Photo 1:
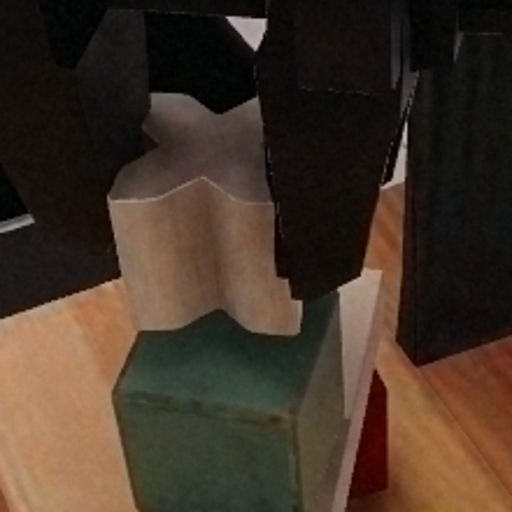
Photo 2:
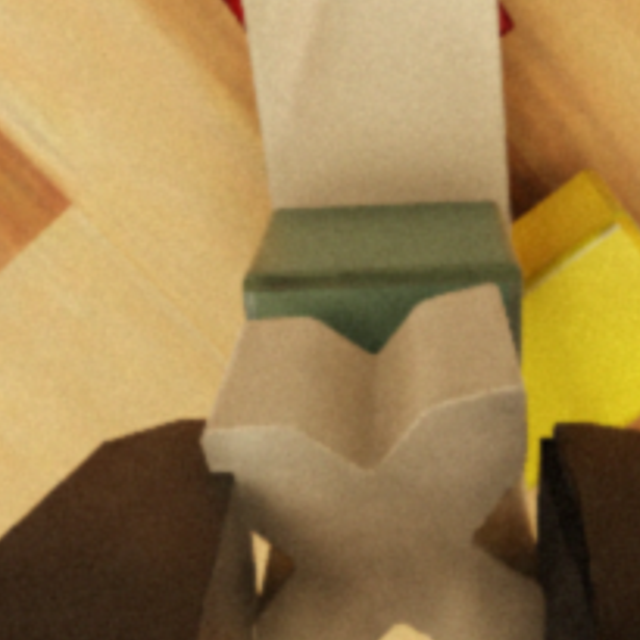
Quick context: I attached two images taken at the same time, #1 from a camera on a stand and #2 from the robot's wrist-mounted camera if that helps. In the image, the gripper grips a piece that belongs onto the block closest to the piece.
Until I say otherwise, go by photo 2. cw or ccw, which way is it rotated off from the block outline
ccw
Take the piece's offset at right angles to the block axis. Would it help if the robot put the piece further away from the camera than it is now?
Yes
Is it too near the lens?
Yes
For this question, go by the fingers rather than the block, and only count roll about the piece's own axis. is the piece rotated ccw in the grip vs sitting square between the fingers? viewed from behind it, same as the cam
yes
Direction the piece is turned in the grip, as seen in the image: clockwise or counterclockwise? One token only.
counterclockwise
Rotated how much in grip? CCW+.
+7°
